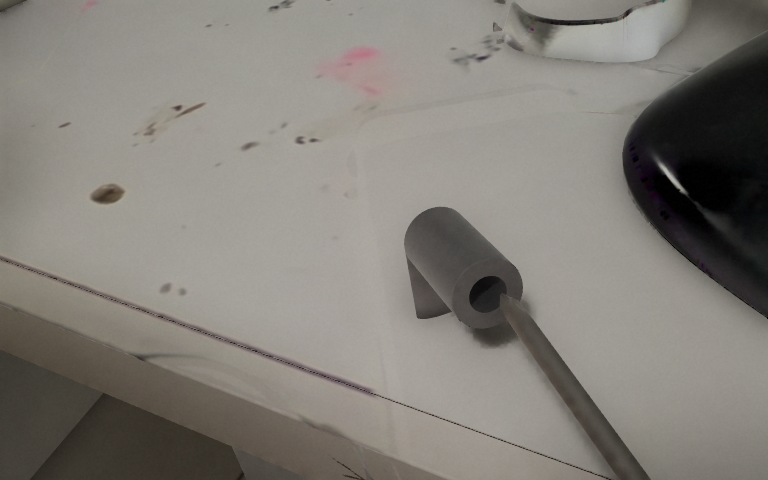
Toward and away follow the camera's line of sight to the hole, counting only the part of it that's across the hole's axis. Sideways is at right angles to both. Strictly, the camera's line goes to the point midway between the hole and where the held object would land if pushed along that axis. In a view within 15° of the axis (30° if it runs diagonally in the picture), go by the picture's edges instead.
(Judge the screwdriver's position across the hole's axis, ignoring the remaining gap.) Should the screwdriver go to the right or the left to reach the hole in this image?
The left
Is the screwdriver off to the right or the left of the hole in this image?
The right
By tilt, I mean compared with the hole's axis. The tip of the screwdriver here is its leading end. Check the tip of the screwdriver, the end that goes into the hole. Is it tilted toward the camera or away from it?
Toward the camera
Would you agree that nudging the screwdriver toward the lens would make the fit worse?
Yes
